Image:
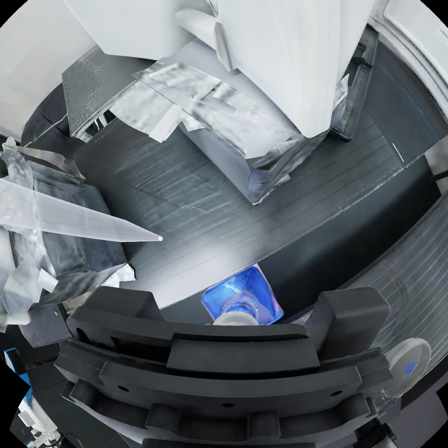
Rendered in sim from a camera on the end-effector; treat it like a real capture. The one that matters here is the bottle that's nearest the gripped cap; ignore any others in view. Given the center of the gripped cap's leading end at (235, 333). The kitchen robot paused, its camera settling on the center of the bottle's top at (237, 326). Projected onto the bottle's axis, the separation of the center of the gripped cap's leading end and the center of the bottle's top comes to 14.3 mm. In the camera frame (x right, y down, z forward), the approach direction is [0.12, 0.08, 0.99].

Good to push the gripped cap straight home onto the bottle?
Not yet. Swing the gripped cap's back end 4 deg left, pivoting on its leading end. Then slide it straight on.
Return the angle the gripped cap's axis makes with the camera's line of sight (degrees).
26
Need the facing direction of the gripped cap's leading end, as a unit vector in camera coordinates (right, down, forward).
[0.06, 0.09, 0.99]
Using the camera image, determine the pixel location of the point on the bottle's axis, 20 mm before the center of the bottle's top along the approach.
(235, 335)
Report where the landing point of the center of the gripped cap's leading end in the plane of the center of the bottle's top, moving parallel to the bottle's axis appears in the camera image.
(236, 326)
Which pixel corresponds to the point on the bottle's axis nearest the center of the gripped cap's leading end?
(235, 332)
